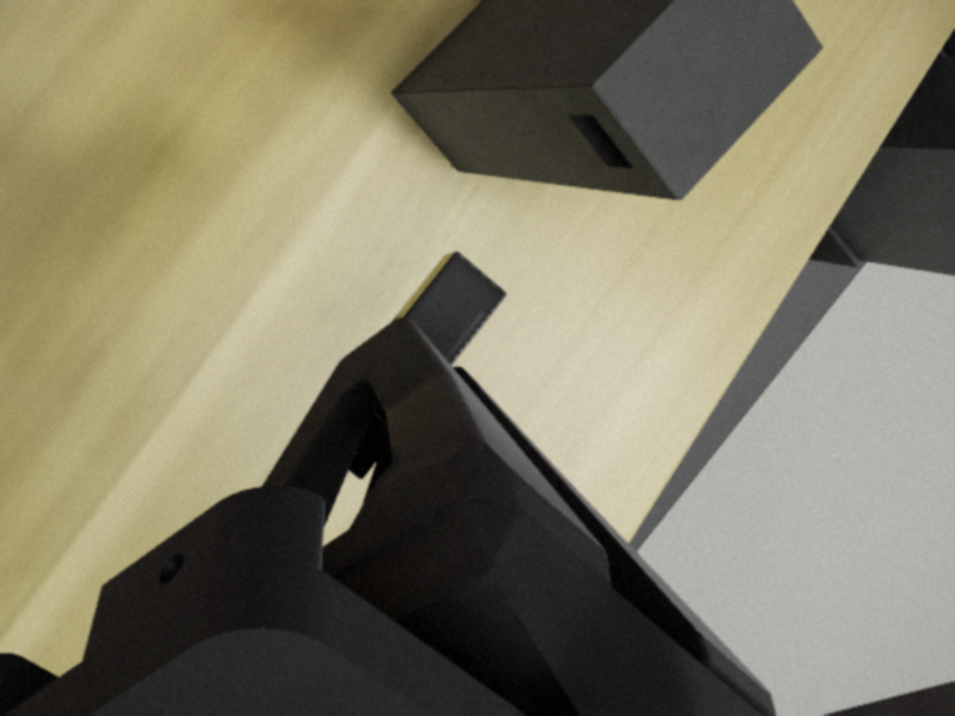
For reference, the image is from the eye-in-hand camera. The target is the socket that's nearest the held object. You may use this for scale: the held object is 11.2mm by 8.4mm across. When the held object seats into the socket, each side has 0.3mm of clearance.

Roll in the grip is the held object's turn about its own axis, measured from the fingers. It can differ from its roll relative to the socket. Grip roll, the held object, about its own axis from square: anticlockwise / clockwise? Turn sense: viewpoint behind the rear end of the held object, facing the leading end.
Anticlockwise

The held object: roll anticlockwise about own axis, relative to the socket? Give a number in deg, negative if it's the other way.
13

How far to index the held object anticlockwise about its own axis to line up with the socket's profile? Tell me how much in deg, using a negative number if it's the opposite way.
-13
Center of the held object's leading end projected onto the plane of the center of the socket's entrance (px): (597, 146)
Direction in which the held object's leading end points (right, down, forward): [0.61, -0.78, 0.14]
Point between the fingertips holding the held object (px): (405, 367)

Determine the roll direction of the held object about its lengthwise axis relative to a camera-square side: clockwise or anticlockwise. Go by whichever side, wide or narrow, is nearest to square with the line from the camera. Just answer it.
Clockwise
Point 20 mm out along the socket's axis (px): (520, 225)
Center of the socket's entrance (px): (600, 141)
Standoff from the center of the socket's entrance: 30.3 mm

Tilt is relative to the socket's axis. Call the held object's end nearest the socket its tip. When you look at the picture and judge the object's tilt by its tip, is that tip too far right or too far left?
The tip is too far left.

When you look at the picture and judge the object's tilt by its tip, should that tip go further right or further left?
The tip should go further right.

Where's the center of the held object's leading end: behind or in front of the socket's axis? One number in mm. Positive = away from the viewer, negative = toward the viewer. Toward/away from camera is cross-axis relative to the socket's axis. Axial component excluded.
2.7
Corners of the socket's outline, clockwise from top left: (567, 114), (592, 115), (634, 168), (607, 166)
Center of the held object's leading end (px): (476, 273)
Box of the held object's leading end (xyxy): [445, 249, 508, 295]
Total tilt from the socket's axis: 5°
